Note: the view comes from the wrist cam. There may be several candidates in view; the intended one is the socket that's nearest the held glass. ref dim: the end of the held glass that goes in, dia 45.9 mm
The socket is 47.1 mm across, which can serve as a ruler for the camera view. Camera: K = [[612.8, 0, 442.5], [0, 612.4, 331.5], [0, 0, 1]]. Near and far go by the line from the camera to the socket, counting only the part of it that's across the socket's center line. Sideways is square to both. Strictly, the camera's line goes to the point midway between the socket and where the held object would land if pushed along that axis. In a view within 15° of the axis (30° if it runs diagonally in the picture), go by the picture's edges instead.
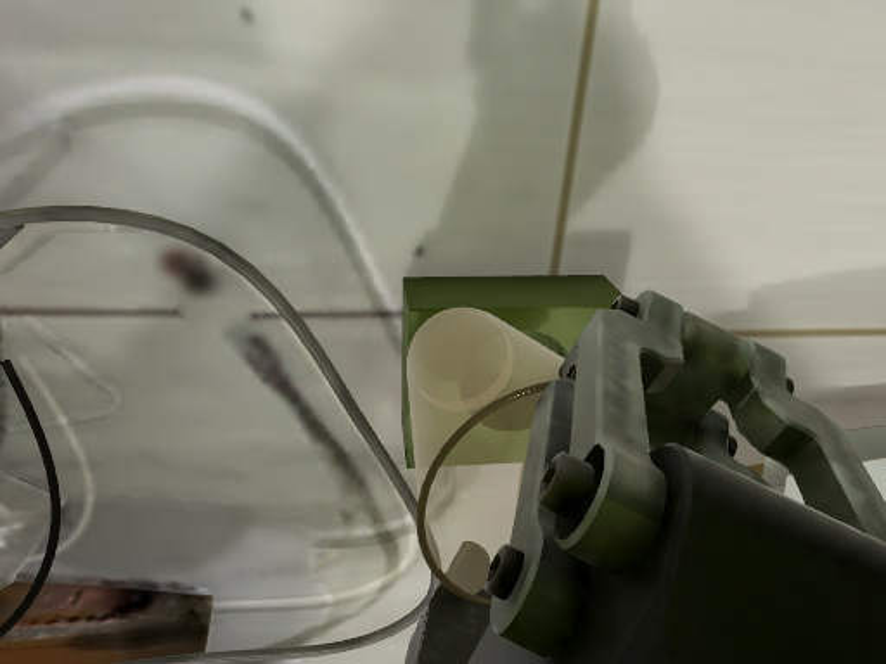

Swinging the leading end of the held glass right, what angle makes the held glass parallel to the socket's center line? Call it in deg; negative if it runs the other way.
6.8
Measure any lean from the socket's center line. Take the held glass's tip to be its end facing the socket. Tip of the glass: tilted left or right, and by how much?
Left by 6.8°
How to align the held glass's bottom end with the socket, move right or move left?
Right
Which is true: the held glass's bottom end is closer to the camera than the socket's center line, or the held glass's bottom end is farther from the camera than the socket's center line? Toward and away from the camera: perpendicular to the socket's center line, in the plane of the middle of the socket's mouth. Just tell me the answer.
Closer
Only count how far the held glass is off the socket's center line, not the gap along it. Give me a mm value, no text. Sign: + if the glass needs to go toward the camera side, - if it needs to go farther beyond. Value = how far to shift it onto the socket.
-25
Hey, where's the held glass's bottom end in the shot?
(458, 356)
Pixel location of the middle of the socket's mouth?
(517, 382)
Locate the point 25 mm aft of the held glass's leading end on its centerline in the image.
(475, 384)
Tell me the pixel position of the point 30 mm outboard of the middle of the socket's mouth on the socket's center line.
(536, 425)
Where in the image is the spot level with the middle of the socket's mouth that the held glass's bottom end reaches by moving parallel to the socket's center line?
(456, 349)
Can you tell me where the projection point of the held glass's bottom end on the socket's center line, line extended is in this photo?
(520, 389)
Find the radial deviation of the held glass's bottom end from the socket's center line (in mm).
30
